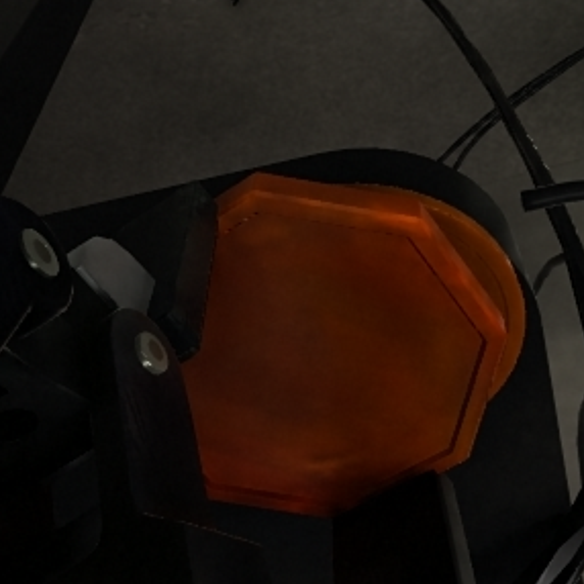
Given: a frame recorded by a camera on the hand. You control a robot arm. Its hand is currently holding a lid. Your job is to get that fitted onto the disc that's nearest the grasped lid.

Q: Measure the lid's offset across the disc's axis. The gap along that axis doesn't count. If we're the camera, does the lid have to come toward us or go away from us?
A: away from us

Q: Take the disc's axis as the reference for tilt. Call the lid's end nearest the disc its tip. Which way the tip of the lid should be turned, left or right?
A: It should be turned to the left.

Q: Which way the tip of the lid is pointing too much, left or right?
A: It points too much to the right.

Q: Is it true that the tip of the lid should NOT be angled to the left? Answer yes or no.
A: no

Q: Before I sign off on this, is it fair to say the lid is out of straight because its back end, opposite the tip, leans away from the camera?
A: No

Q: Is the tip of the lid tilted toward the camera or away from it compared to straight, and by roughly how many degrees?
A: Away from the camera, 7°

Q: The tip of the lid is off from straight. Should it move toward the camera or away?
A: toward

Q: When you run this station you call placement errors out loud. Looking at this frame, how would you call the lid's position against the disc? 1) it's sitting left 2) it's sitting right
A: 1

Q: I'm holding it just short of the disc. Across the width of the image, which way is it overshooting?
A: To the left.
